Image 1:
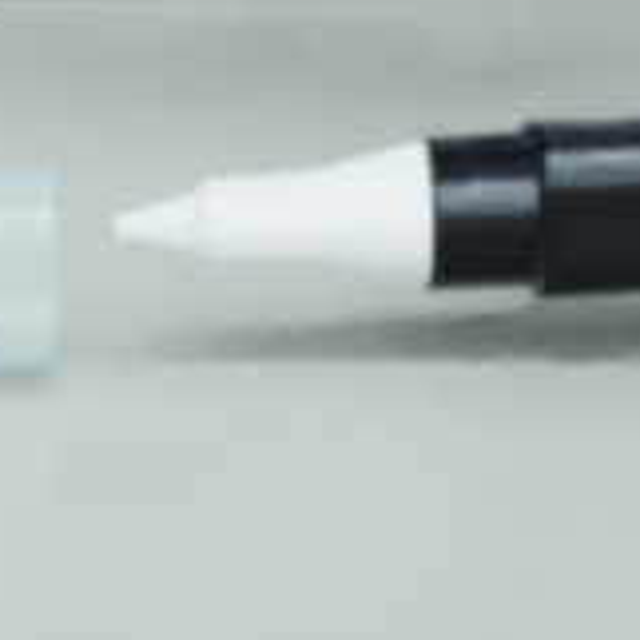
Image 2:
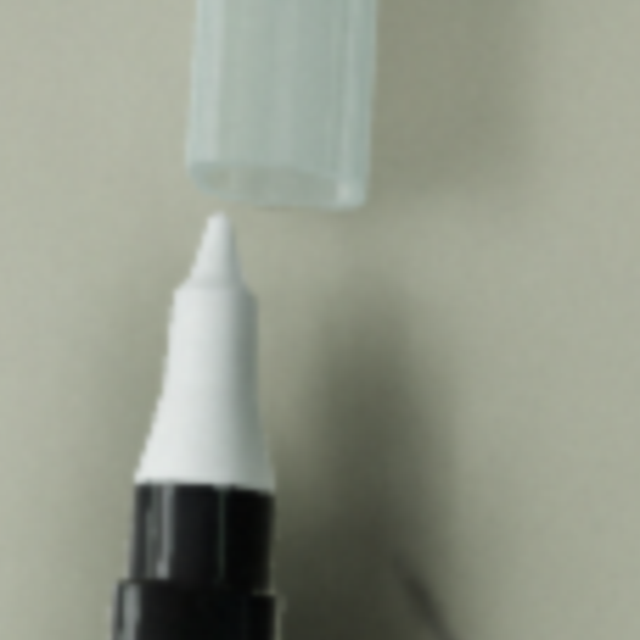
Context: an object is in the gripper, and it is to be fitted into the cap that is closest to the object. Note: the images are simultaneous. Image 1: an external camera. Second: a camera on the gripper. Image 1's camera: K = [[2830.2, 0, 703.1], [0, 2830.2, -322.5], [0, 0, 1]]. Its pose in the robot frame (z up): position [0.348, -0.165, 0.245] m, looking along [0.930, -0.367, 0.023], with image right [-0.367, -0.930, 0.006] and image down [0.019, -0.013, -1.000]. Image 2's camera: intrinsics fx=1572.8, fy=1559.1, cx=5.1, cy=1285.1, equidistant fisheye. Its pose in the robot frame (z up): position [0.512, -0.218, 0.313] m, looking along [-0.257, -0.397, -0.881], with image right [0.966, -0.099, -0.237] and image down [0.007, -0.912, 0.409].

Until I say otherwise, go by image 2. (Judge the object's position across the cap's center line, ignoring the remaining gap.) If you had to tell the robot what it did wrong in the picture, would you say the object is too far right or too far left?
I'd say it's too far left.
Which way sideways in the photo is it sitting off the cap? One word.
left
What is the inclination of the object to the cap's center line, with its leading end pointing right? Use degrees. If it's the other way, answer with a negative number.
-1
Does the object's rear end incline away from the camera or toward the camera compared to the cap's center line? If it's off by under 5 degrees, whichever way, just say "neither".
neither
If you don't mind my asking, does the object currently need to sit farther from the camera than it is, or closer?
farther
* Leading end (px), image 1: (107, 228)
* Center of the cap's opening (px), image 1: (56, 266)
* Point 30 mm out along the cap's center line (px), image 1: (590, 253)
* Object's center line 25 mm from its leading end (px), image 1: (557, 208)
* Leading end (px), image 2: (220, 212)
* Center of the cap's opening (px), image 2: (277, 185)
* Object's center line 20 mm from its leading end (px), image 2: (202, 532)
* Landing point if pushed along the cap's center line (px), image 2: (223, 171)
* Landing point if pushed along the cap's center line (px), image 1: (56, 229)
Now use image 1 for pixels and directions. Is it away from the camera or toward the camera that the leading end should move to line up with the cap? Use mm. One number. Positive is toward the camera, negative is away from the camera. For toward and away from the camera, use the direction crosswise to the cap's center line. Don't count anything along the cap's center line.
-3.4
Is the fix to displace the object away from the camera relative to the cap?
Yes
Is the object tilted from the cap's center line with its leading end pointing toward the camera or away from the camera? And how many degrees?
Toward, 1 degree
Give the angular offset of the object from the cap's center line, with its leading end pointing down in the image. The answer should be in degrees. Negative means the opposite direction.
+1
